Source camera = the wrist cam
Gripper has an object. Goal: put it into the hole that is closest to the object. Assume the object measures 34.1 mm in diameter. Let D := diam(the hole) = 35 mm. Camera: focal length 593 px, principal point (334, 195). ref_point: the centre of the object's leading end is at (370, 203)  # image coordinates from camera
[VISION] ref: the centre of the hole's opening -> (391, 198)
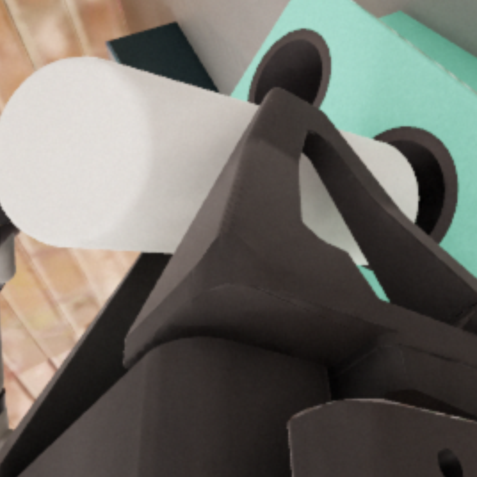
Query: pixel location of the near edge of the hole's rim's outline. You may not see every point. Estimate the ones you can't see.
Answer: (440, 214)
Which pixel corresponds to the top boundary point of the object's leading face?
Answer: (386, 143)
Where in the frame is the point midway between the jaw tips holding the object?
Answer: (251, 151)
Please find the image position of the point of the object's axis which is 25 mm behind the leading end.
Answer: (305, 191)
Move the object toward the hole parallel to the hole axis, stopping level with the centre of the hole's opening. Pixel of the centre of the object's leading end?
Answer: (389, 209)
